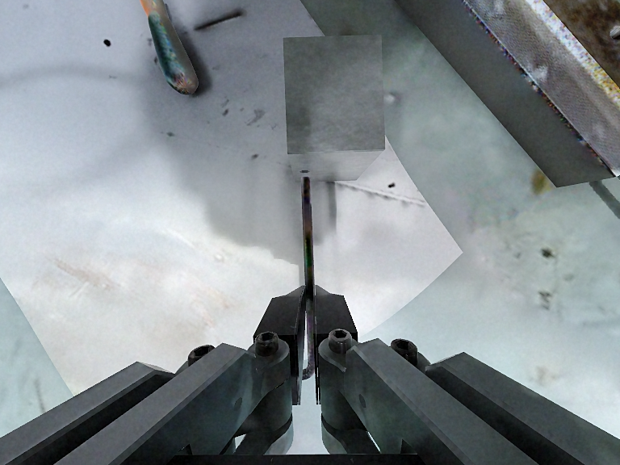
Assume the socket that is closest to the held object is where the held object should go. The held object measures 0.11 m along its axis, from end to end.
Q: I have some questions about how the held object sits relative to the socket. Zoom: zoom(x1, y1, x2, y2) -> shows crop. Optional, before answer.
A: zoom(250, 130, 350, 230)
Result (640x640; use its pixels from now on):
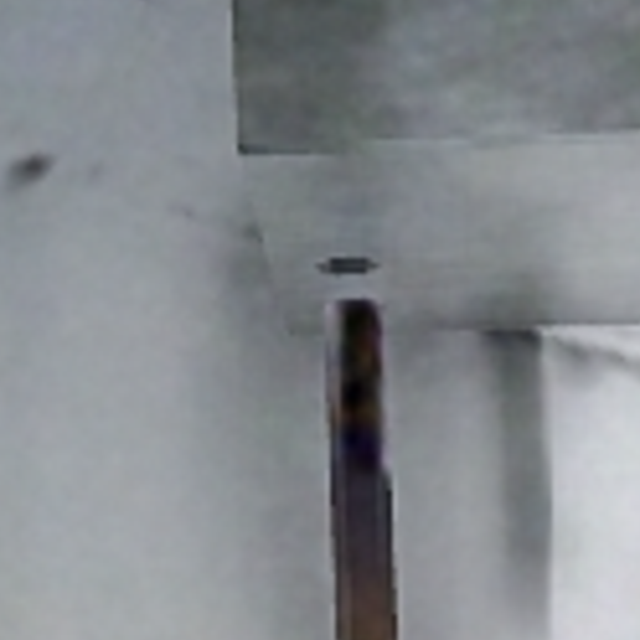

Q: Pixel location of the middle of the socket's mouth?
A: (347, 266)

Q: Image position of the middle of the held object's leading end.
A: (353, 306)

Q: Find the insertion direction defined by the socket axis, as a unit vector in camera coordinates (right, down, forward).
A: [-0.04, -1.00, -0.01]

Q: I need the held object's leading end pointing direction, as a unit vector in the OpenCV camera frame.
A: [-0.04, -1.00, 0.07]

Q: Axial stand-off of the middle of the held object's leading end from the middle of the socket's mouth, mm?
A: 4.1 mm

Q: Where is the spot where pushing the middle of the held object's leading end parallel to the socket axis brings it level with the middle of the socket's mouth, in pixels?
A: (351, 261)

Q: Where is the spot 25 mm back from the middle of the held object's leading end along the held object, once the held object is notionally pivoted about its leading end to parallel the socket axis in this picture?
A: (364, 586)

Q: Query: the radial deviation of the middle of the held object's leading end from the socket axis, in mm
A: 1.7 mm
